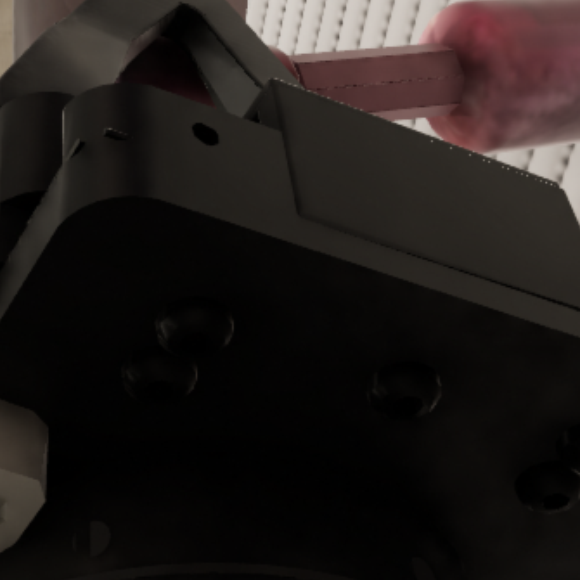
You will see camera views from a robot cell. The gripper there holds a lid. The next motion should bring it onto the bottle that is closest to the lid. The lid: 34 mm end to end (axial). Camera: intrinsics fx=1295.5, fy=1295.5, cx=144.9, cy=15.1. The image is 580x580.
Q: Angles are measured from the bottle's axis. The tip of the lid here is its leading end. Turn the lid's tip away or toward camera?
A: toward
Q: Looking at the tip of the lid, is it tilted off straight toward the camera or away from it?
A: Away
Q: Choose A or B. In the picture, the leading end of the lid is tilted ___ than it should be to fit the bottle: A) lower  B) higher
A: A
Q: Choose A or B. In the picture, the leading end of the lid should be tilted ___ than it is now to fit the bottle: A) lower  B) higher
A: B
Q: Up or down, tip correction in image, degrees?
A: Up 9°
